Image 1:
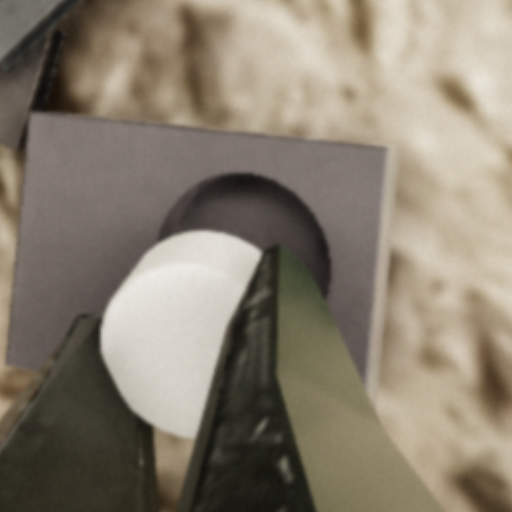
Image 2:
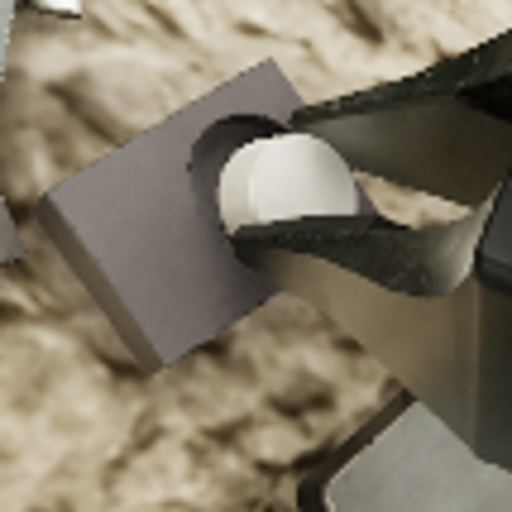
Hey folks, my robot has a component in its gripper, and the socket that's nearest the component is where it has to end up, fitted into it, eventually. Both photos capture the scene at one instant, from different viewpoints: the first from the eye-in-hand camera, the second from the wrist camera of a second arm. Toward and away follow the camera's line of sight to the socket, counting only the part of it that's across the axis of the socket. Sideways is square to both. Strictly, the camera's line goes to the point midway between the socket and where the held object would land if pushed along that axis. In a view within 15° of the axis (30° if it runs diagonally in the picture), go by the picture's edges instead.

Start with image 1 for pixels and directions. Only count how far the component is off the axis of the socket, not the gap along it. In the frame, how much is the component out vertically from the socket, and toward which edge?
4.4 mm, toward the bottom edge
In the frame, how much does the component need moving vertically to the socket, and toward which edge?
4.4 mm, toward the top edge
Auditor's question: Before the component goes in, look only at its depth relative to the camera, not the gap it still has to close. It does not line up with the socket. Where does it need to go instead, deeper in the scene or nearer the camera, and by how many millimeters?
Nearer the camera, 6.8 mm
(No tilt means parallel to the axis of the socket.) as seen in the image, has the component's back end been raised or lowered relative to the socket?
it's been lowered.
